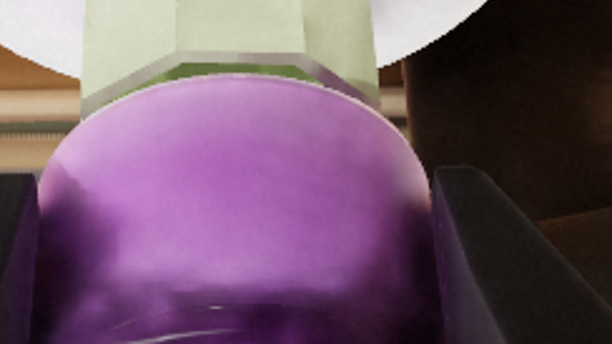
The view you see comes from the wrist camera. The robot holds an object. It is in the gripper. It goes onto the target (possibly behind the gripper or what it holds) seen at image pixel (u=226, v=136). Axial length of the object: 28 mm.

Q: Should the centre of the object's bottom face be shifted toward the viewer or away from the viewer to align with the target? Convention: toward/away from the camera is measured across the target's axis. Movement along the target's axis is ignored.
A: toward

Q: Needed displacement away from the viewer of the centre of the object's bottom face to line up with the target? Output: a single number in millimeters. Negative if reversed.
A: -1.6

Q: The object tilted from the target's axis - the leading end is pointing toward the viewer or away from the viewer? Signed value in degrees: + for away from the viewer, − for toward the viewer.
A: 7

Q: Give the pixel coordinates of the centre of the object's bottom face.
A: (232, 197)

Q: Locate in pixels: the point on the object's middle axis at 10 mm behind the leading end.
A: (236, 318)

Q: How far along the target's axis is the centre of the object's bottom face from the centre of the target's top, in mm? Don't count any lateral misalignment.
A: 4.0 mm

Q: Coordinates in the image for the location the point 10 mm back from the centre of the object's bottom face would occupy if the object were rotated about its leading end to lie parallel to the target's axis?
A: (235, 328)

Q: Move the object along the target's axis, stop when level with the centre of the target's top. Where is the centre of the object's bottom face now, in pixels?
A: (230, 148)

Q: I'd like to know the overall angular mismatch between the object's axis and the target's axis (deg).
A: 7
